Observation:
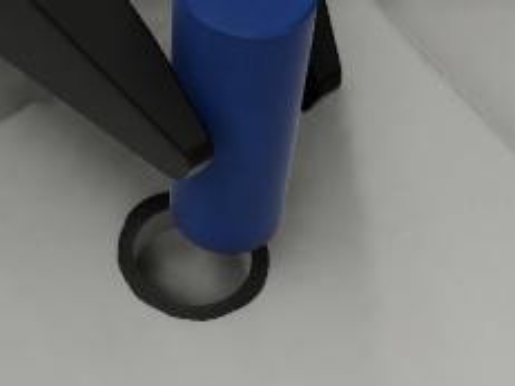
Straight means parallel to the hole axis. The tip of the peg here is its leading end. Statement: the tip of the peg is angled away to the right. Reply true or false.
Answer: true
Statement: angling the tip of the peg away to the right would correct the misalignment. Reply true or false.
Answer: false
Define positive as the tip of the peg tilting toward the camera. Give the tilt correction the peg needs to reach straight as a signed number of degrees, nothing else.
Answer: -2
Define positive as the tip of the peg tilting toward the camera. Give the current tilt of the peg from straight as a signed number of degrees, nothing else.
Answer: 2
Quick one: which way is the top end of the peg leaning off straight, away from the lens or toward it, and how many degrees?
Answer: Away from the lens, 2°
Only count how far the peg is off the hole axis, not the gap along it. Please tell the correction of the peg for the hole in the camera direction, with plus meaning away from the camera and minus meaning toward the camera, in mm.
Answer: -4.9 mm
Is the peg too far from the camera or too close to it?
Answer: Too far from the camera, by 4.9 mm.
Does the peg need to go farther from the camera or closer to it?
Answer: Closer to the camera, by 4.9 mm.
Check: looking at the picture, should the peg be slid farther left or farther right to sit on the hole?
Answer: Farther left
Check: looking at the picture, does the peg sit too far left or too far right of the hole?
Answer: Too far right
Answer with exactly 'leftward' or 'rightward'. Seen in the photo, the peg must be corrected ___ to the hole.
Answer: leftward
